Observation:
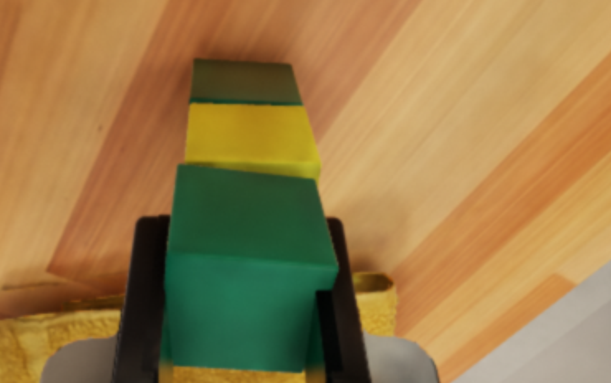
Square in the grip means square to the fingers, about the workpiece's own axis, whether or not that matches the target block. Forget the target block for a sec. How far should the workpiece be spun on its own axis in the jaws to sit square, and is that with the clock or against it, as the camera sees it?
7 degrees against the clock
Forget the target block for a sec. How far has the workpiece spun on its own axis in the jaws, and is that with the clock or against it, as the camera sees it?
7 degrees with the clock
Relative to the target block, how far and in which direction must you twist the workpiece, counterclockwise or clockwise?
Twist it 6° counterclockwise.
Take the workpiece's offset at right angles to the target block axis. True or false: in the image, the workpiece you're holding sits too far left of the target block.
True
